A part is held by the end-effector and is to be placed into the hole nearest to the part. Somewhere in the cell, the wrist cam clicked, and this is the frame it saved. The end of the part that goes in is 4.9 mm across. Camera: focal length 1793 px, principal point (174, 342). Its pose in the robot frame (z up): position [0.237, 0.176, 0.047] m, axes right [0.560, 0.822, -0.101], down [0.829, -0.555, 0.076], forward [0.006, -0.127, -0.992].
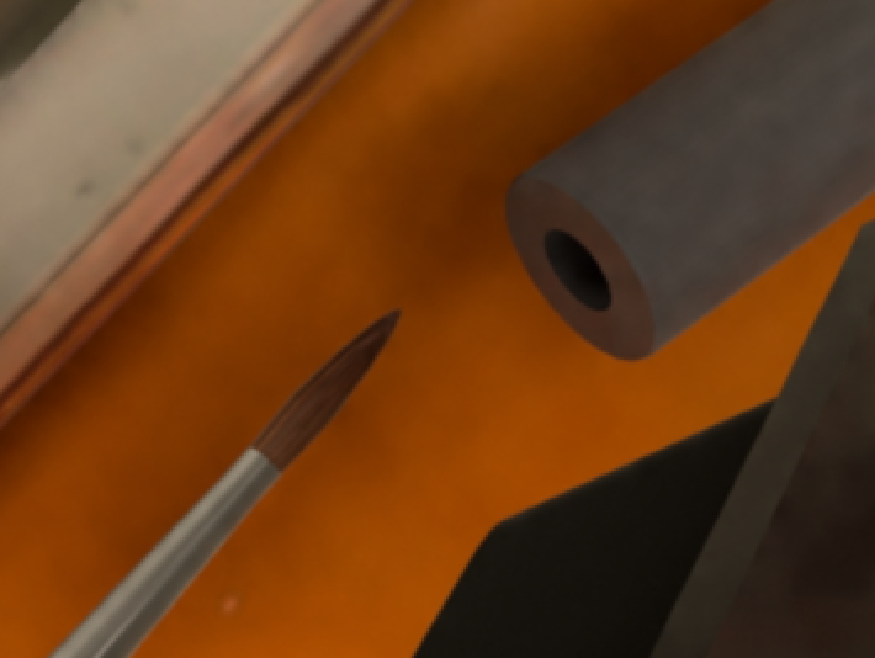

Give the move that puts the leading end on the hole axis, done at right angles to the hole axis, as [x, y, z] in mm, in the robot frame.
[6.2, 0.3, 0.8]
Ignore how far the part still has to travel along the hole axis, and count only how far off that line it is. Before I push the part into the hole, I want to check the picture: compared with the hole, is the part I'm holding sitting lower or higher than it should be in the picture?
higher
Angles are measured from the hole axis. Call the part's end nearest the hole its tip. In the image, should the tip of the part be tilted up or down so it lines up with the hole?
down
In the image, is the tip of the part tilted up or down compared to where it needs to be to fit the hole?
up
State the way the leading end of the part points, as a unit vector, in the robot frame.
[-0.23, 0.93, -0.31]
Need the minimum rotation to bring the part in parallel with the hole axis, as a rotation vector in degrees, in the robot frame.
[-1, -4, -12]
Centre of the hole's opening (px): (577, 270)
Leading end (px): (399, 310)
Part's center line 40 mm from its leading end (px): (101, 644)
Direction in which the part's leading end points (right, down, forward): [0.67, -0.72, 0.18]
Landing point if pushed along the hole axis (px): (535, 215)
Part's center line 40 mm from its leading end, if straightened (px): (34, 564)
